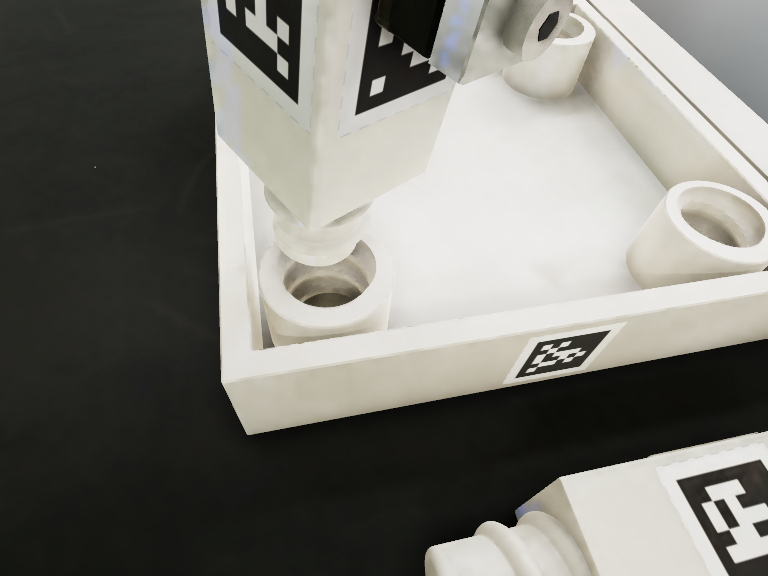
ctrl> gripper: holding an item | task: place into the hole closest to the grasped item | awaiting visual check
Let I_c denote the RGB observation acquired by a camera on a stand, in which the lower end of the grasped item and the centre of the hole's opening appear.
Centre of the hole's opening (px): (327, 266)
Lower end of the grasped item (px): (316, 235)
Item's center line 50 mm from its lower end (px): (336, 34)
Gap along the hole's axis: 2.7 mm
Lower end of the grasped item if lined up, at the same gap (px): (327, 258)
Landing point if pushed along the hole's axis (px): (316, 242)
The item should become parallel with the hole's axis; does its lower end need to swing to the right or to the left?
Right
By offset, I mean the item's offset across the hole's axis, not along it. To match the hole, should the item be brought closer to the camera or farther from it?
Closer
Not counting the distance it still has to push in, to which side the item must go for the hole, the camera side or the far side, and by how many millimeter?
To the camera side, 7.6 mm.
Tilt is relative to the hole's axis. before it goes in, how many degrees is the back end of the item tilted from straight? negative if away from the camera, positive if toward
+3°
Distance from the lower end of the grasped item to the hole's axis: 7.9 mm
